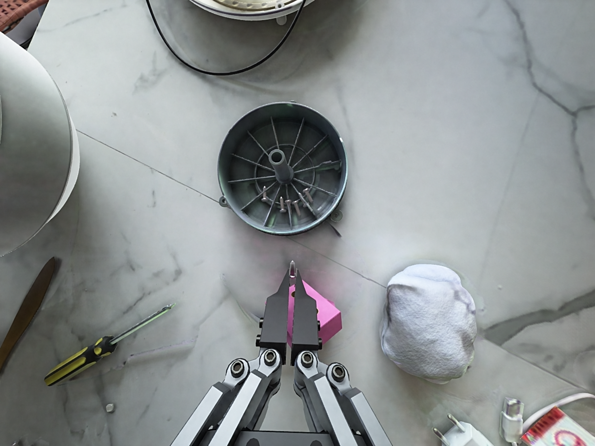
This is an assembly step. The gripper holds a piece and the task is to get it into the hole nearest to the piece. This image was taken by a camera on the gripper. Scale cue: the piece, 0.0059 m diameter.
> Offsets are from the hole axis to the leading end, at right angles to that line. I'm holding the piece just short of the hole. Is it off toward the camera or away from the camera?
It's off away from the camera.
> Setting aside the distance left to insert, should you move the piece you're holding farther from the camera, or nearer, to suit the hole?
Nearer
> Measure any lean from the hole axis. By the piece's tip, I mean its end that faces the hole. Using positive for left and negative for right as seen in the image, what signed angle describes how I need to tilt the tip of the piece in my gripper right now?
-9°
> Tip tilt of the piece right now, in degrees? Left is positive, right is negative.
+9°
